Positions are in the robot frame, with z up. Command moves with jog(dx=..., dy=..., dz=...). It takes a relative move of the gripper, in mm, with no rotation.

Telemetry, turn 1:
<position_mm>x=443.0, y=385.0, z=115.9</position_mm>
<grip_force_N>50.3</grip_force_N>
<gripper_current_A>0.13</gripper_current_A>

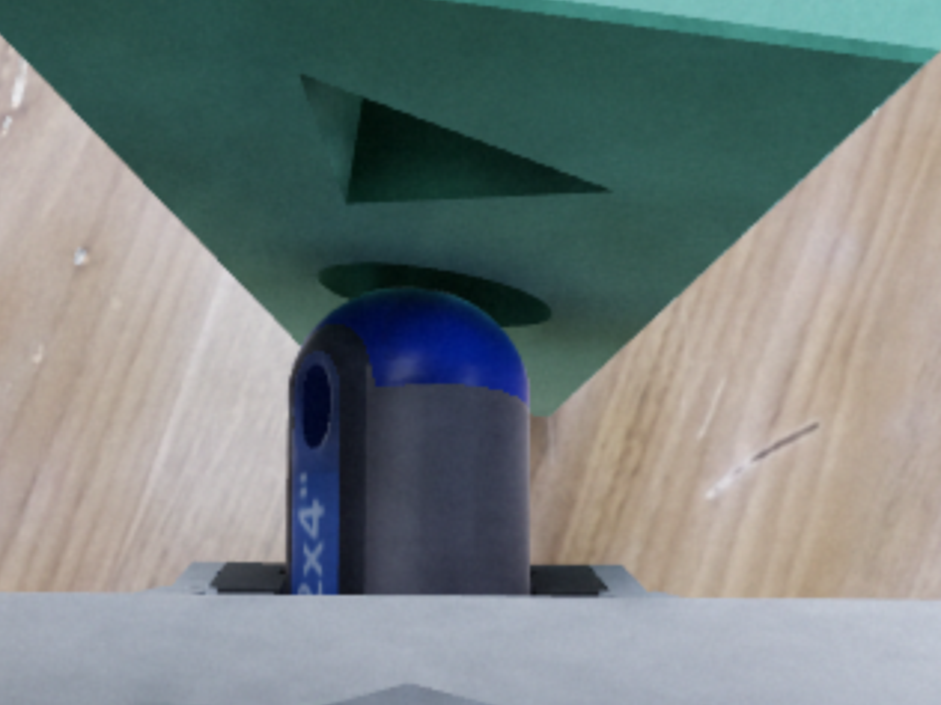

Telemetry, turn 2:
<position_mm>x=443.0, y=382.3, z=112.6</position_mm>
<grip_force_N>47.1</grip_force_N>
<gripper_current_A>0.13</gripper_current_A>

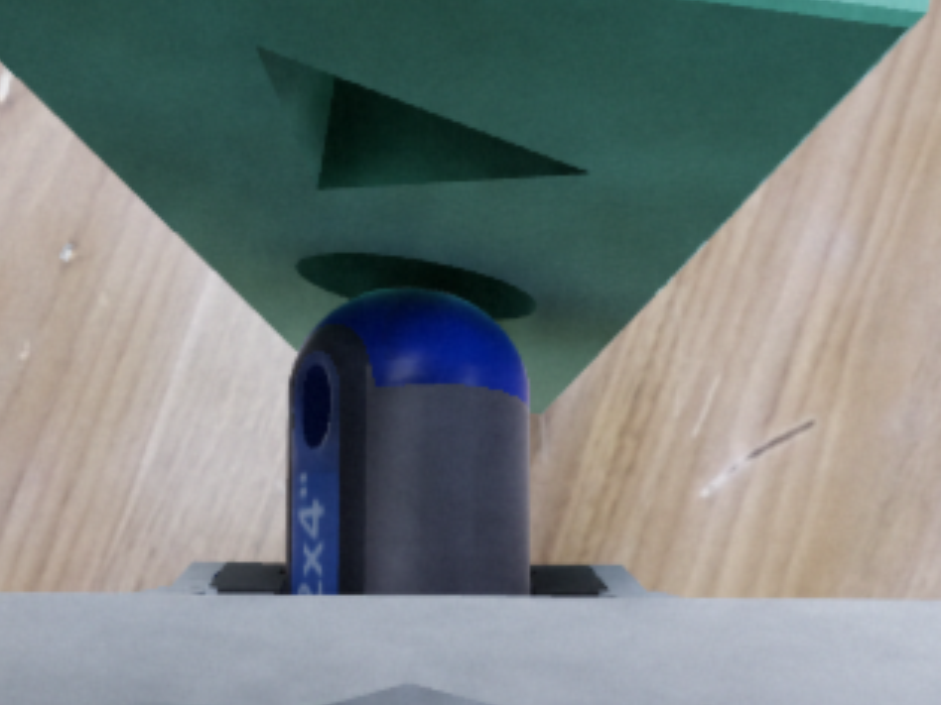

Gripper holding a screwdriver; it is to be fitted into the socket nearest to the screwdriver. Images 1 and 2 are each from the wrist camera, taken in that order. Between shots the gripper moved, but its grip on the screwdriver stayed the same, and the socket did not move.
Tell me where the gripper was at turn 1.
x=443.0, y=385.0, z=115.9
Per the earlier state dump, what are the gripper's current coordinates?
x=443.0, y=382.3, z=112.6
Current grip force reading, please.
47.1 N
